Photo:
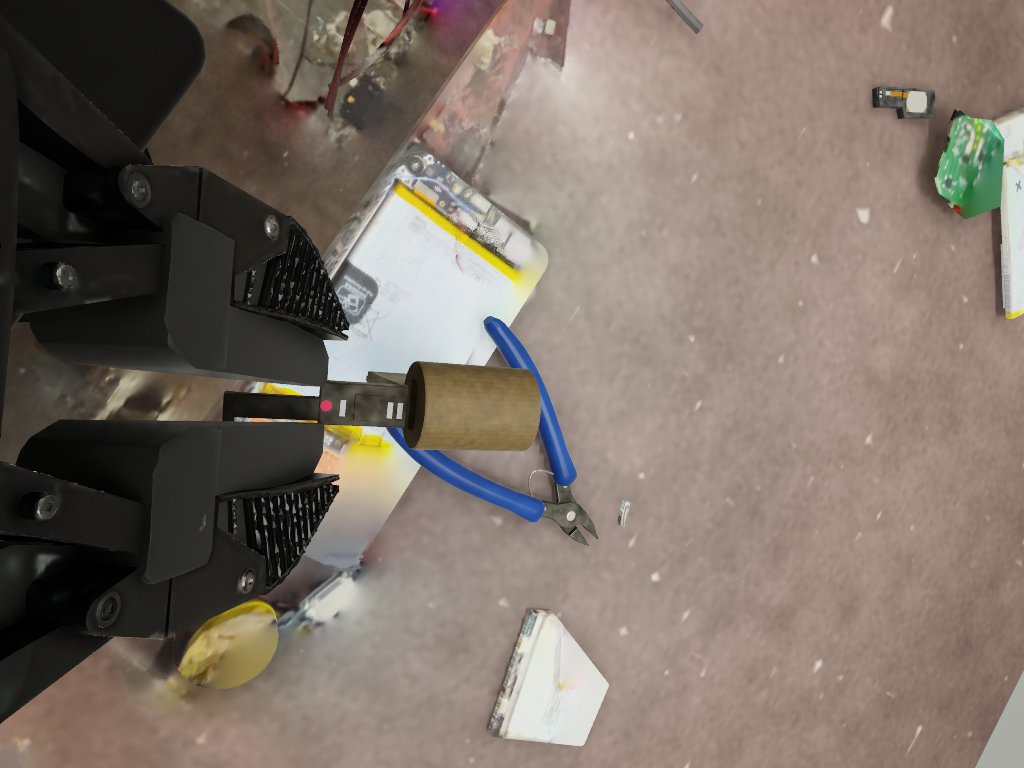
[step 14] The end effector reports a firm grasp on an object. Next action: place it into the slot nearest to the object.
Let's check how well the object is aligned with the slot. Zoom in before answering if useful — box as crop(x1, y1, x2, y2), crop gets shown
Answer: crop(240, 280, 460, 500)
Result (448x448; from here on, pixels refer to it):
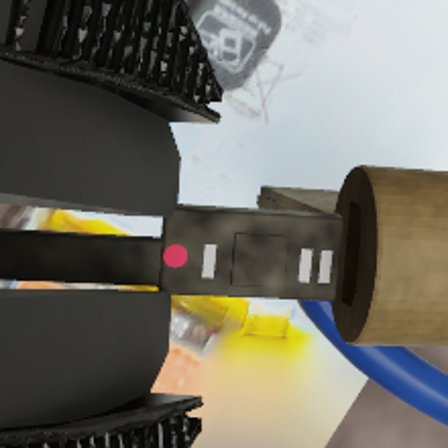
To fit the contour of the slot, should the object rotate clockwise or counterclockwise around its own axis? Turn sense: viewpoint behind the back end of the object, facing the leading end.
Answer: counterclockwise
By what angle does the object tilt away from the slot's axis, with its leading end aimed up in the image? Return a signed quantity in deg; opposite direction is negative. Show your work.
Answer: Leading end at (338, 257)
30 mm back along its center line: (132, 247)
If it were straight, that would be at (133, 248)
The difference has a component of 1.3 px up in the image
At about 6.97 px/mm, that's 1.3 / 6.97 = 0.2 mm
Its back end leans asin(0.2 / 30) = 0° that way
Answer: 0
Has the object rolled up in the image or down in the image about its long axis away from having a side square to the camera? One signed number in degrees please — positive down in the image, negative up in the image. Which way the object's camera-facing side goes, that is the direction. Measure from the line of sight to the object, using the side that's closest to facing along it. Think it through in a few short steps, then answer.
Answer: Across its leading end, its midline runs from (333, 298) to (342, 215)
Square to the camera, that would run from (335, 300) to (340, 214)
So it's rolled about 14° down in the image
Answer: +14
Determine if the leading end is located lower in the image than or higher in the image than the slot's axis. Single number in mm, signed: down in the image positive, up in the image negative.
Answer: +0.5
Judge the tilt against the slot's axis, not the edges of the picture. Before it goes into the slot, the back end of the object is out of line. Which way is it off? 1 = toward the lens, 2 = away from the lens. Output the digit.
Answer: 2
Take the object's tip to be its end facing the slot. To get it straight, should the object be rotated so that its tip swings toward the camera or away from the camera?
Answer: Away from the camera
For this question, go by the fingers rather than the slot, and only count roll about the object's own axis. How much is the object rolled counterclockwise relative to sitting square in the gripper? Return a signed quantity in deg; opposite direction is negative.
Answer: -14
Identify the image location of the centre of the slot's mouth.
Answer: (352, 254)
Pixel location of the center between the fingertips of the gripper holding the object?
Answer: (143, 253)
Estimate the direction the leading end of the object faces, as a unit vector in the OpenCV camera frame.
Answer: [0.94, 0.06, 0.34]
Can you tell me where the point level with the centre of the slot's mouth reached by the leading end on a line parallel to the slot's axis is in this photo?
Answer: (351, 258)
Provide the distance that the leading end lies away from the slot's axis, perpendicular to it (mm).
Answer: 0.5 mm
